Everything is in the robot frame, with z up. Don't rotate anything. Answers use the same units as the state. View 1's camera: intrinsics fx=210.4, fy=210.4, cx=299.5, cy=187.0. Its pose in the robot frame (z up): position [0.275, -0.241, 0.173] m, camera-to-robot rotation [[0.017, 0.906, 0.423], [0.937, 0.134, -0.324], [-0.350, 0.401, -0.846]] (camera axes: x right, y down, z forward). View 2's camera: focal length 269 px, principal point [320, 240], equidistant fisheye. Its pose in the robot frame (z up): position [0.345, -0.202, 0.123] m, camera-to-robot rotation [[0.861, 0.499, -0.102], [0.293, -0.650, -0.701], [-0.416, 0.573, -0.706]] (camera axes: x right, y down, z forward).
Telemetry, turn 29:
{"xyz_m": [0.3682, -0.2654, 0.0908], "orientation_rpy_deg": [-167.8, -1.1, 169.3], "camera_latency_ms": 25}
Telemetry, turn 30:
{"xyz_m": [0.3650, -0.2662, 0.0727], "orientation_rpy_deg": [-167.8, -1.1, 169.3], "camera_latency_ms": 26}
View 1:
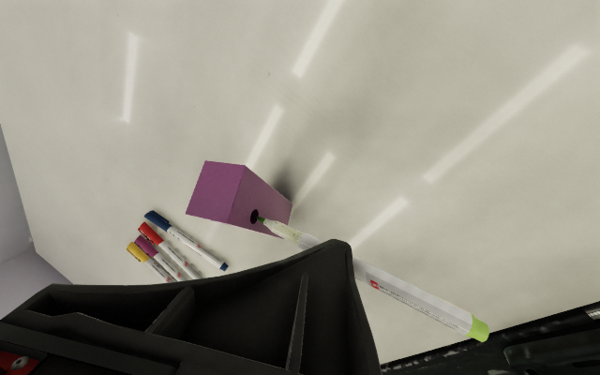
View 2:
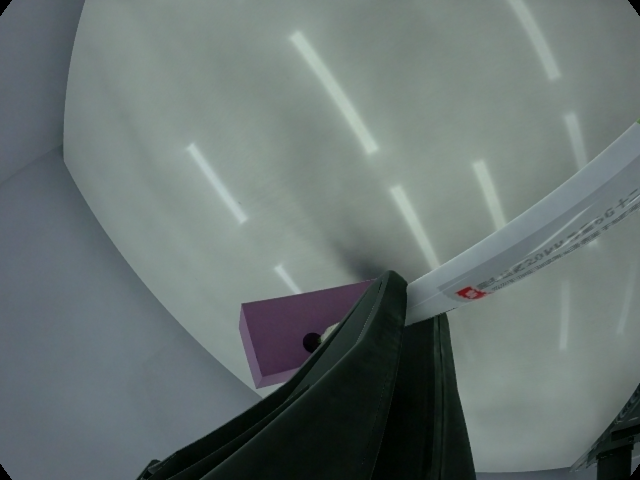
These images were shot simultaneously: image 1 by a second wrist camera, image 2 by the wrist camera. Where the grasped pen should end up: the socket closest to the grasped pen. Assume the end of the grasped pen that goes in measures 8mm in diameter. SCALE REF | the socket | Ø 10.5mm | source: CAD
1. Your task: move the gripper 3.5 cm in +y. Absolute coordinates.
[0.3650, -0.2312, 0.0727]
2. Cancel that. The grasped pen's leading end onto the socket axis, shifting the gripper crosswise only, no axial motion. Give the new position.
[0.3635, -0.2662, 0.0746]
